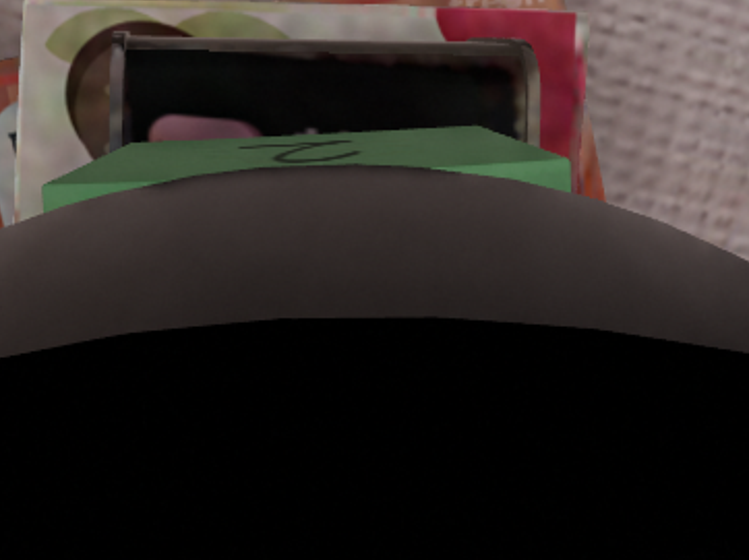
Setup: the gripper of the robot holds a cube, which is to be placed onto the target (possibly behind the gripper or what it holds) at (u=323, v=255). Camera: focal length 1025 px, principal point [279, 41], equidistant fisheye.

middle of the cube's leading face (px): [312, 307]
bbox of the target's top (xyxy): [106, 62, 541, 428]
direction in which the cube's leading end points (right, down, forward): [0.02, 0.02, 1.00]
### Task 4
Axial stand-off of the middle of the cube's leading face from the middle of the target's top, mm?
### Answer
Hard to tell from nearly end-on: roughly 0 to 16 mm. A look from the side would settle it.
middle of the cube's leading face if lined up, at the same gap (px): [326, 264]
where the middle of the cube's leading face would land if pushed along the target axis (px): [310, 297]
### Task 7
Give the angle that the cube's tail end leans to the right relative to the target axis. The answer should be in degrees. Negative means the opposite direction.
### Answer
-3
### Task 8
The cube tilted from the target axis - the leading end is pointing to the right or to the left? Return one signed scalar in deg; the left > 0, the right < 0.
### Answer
-3
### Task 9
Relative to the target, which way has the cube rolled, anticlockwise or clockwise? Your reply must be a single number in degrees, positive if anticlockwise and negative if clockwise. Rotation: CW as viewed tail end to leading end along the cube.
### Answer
4
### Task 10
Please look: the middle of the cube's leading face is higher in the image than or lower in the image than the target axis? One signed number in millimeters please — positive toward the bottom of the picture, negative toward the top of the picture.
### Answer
8.8
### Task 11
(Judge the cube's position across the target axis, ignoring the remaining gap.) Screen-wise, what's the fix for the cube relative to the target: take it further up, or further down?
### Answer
Take it further up on the screen.
